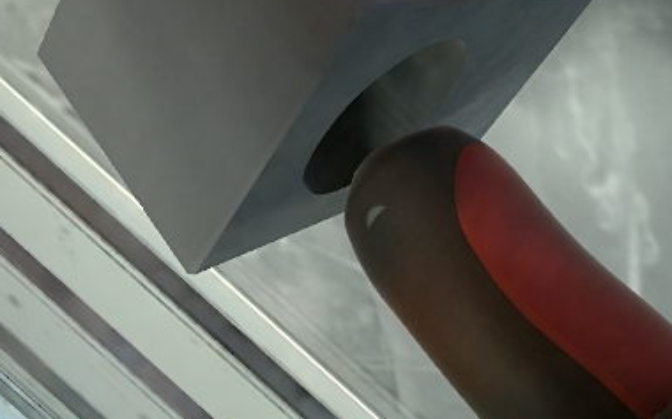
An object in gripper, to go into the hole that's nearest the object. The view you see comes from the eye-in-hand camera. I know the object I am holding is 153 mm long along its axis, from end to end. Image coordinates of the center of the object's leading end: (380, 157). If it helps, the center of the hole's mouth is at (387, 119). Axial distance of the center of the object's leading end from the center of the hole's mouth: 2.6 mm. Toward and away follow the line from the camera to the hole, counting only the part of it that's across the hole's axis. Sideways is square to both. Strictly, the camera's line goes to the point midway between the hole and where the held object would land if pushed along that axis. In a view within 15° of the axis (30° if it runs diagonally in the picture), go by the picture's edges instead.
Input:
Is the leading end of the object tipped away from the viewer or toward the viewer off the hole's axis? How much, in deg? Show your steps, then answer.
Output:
If it were straight, the object would be seen about 73° from end-on
It's seen about 75° from end-on
Its tail end leans 75 - 73 = 2° away from the viewer, so its leading end points toward the viewer
Final answer: toward, 2 degrees
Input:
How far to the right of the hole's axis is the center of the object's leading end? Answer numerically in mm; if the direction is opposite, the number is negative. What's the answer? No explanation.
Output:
-3.6
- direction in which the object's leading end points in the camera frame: [-0.63, -0.65, 0.43]
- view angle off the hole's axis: 72 degrees
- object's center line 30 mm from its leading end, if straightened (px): (580, 379)
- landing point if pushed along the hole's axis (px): (365, 141)
